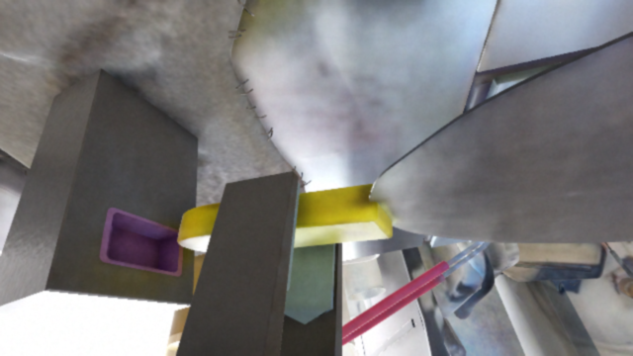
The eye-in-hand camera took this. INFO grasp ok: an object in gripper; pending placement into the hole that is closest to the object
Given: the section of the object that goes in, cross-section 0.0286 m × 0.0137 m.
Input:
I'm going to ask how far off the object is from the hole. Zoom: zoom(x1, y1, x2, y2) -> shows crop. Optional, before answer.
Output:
zoom(110, 16, 450, 356)
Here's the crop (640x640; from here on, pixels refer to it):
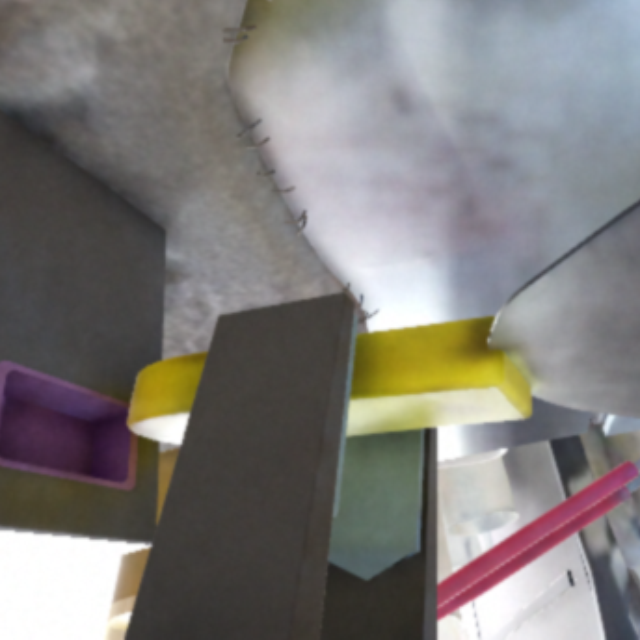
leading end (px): (148, 411)
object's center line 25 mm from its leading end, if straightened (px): (230, 382)
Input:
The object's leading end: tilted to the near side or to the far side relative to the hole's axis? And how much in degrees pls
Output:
6° to the far side
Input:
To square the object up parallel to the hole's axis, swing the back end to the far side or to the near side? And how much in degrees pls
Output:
6° to the far side
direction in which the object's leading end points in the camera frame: [-0.91, 0.15, 0.38]
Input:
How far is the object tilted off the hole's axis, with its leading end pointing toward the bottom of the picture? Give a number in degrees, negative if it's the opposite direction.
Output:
-10
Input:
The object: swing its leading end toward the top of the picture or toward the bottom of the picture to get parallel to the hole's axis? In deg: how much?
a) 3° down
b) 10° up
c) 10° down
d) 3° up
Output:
c
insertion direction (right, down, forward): [-0.90, 0.33, 0.29]
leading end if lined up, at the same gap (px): (76, 428)
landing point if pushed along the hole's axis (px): (144, 413)
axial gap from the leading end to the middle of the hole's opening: 1.5 mm
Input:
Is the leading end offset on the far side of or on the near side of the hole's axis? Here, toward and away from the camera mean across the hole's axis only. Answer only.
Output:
far side
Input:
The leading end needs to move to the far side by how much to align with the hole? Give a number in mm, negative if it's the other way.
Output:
-22.9
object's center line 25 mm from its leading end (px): (228, 402)
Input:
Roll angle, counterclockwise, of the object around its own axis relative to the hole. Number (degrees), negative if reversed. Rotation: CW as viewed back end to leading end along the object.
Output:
-1
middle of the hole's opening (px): (71, 429)
